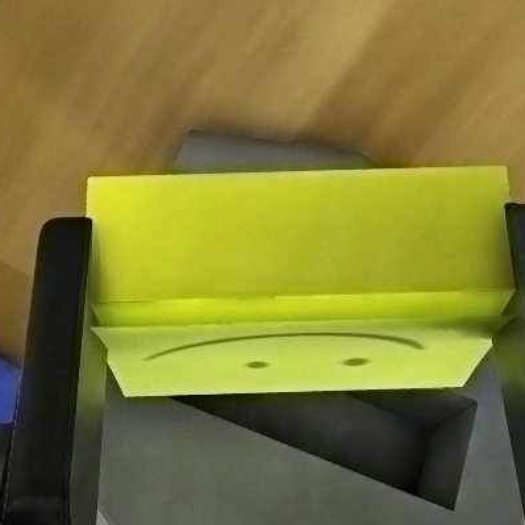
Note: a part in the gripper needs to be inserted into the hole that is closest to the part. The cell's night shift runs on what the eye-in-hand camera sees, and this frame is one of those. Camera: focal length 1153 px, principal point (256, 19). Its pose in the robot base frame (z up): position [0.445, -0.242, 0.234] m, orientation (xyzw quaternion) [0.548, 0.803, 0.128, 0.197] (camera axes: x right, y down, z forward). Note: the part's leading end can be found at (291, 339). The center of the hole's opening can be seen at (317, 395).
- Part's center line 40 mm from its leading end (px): (298, 256)
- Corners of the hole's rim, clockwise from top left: (188, 286), (478, 401), (453, 511), (149, 389)
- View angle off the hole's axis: 18 degrees
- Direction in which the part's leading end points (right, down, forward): [0.01, 0.50, 0.86]
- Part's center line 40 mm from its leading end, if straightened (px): (357, 259)
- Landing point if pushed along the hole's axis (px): (268, 367)
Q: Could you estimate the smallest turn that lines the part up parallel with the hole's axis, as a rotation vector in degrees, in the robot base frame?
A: [-5, -3, -9]
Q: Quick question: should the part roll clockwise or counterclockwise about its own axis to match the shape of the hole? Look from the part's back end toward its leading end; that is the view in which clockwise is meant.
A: Clockwise
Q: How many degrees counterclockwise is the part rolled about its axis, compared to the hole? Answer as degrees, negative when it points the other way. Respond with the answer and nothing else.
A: 21
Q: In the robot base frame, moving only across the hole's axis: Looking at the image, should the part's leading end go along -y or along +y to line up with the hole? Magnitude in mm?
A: +y, 9.5 mm
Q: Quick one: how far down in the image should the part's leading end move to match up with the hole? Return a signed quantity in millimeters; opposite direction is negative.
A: 4.4
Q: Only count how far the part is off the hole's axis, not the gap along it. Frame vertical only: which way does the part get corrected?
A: Toward the bottom
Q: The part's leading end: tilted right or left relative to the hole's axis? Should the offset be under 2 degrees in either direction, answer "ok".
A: Right
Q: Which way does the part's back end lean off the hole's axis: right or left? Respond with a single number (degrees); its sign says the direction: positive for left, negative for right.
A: 11
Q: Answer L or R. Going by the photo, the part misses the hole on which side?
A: L
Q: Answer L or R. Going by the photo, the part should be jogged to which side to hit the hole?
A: R
